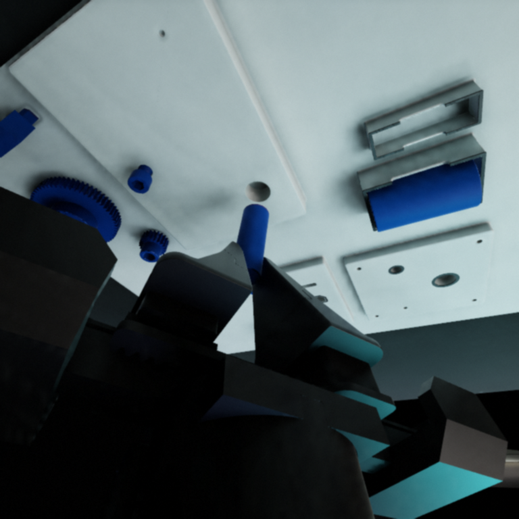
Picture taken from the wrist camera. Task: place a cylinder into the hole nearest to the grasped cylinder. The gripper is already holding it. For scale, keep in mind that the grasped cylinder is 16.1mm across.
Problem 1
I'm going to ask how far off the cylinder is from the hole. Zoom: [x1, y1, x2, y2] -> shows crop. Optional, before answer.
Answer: [200, 170, 320, 290]
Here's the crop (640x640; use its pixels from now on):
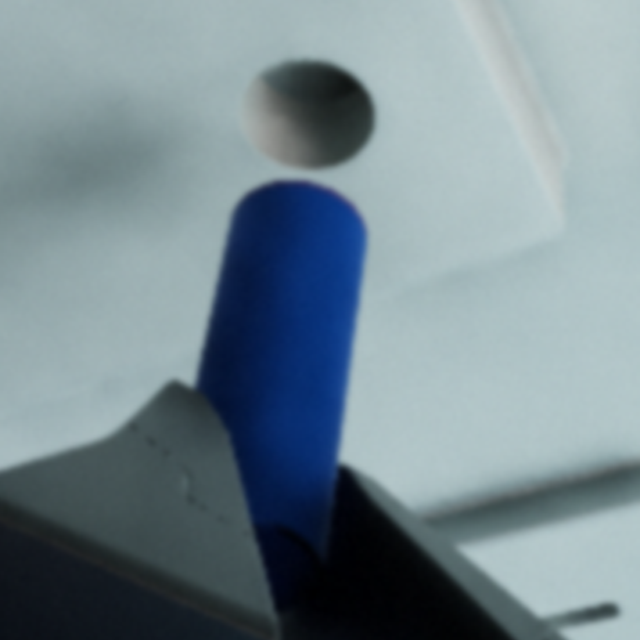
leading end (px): (299, 231)
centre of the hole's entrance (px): (306, 117)
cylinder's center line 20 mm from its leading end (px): (277, 354)
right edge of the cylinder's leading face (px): (367, 241)
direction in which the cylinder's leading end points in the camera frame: [0.11, -0.76, 0.64]
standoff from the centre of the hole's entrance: 21 mm
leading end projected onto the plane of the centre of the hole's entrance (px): (309, 115)
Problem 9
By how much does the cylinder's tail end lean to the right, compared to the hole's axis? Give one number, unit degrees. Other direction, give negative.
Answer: -3.2
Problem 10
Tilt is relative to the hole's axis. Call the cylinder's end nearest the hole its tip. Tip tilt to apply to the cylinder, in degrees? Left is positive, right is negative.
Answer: +3.2°
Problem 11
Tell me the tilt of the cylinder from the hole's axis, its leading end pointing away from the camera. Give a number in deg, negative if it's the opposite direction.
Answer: 0.6
